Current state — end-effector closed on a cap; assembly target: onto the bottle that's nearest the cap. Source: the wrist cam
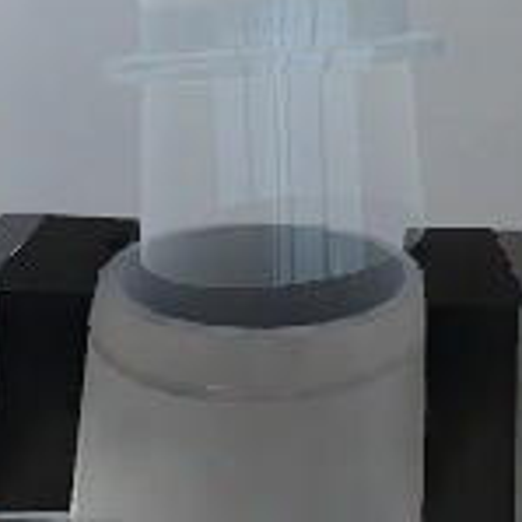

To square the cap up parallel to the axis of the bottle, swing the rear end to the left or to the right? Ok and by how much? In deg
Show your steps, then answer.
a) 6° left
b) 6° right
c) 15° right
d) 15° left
Leading end at x=264, y=266
10 mm back along its center line: x=257, y=389
If it were straight, that would be at x=269, y=388
The difference has a component of 11.6 px to the left
At about 10.93 px/mm, that's 11.6 / 10.93 = 1.1 mm
Its rear end leans asin(1.1 / 10) = 6° that way, so its leading end points to the right
Answer: b
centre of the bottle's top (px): x=279, y=67
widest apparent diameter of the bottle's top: 341 px
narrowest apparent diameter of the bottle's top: 24 px
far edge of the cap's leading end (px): x=265, y=219
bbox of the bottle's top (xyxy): [104, 52, 444, 89]
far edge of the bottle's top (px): x=277, y=58
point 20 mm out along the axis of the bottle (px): x=289, y=300
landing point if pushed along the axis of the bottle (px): x=258, y=67
